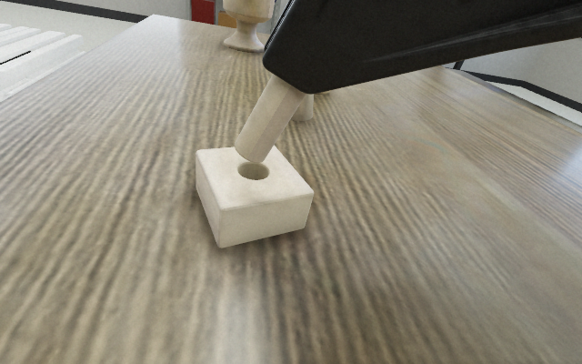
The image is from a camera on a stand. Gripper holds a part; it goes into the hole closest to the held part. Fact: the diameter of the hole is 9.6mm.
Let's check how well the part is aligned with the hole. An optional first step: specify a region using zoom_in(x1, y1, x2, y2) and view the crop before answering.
zoom_in(130, 40, 330, 240)
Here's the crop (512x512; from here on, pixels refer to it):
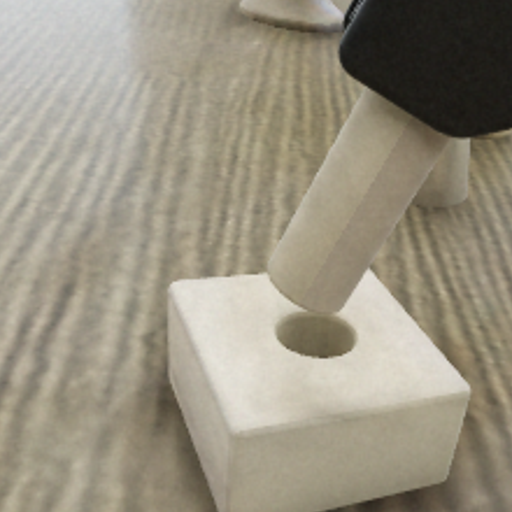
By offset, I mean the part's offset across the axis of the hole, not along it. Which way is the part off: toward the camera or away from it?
Toward the camera, 9.2 mm.
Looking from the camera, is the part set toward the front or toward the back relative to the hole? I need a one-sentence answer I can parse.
It is set toward the front.
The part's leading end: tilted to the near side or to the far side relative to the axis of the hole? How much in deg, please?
0°
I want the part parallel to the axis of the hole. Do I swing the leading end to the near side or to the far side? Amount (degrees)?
0°
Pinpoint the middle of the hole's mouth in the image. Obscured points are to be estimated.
x=316, y=331
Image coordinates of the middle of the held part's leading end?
x=304, y=288
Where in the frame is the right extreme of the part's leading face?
x=342, y=307
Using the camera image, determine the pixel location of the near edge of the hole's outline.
x=314, y=354
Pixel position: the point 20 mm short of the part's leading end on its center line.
x=406, y=120
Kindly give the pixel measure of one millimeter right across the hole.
8.3
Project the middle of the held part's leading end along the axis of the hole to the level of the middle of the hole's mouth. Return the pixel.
x=294, y=374
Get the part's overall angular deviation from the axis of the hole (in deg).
22°
